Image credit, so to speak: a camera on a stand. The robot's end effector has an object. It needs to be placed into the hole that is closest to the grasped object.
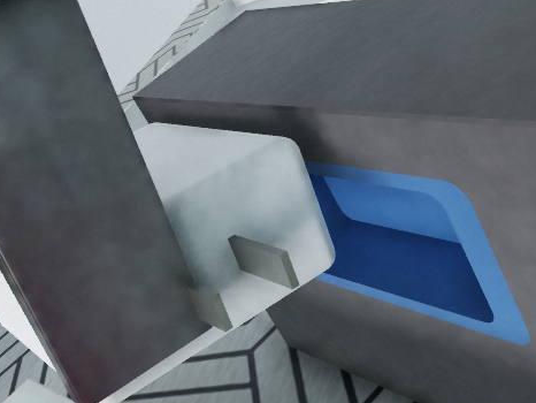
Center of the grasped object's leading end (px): (241, 182)
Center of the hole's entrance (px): (353, 235)
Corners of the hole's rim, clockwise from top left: (235, 161), (438, 194), (499, 326), (295, 264)
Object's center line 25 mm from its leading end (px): (136, 241)
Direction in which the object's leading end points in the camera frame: [0.78, -0.47, 0.41]
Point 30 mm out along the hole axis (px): (244, 339)
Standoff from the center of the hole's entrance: 0.61 cm
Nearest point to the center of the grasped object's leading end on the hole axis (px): (332, 255)
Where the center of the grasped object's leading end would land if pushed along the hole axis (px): (262, 164)
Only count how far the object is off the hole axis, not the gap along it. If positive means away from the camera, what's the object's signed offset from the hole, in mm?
+9.9 mm
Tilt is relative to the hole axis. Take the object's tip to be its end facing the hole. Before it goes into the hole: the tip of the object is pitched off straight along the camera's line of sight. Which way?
Away from the lens
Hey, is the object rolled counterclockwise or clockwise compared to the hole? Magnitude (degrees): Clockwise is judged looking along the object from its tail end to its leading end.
1° counterclockwise
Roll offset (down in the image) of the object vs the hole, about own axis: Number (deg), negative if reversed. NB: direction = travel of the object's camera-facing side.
-1
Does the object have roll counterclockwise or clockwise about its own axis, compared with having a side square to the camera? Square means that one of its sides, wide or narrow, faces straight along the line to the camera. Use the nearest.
Clockwise
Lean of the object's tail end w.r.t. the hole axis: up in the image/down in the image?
Up
